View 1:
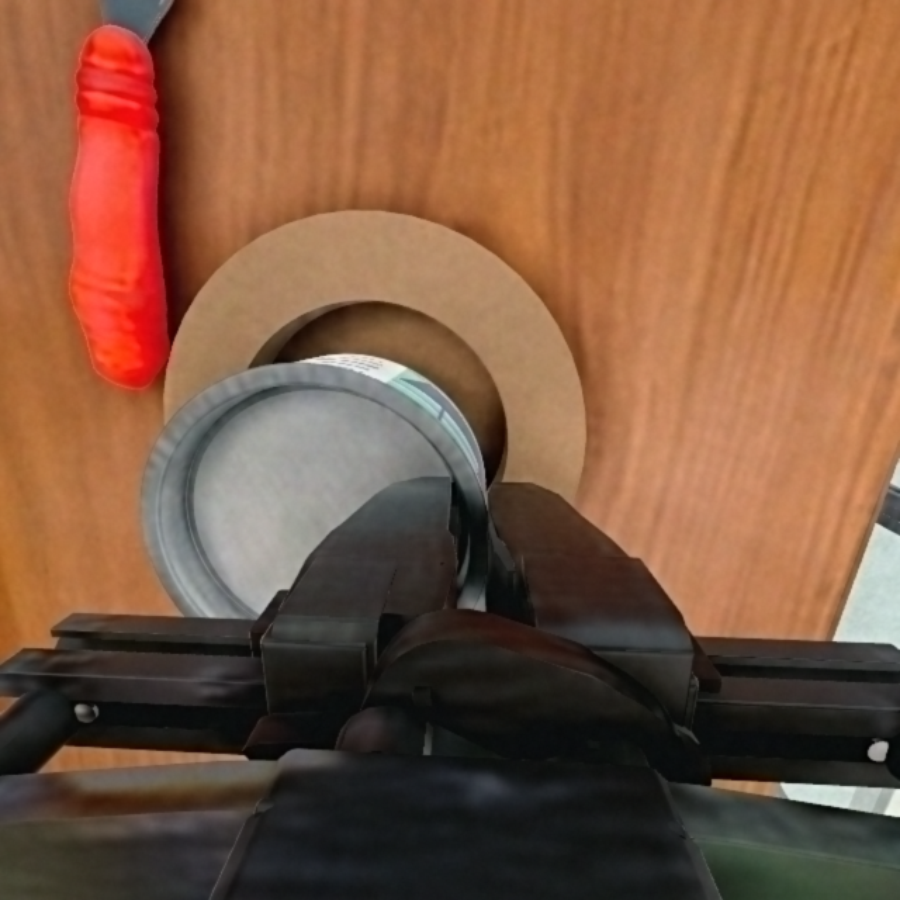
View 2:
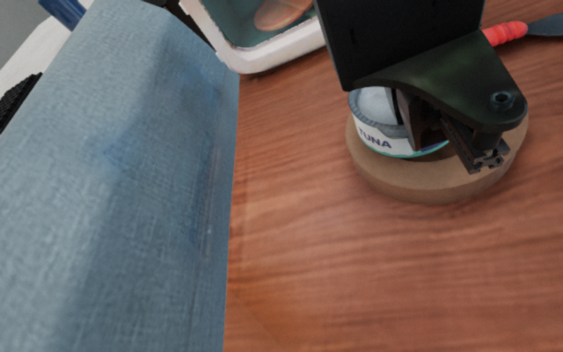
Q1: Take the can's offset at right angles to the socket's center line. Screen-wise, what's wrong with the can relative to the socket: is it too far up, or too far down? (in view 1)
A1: It's too far down on the screen.

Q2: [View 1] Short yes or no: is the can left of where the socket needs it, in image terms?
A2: Yes

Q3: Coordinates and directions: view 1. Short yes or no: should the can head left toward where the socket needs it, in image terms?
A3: No

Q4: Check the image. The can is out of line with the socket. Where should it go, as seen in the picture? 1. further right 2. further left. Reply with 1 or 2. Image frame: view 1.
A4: 1
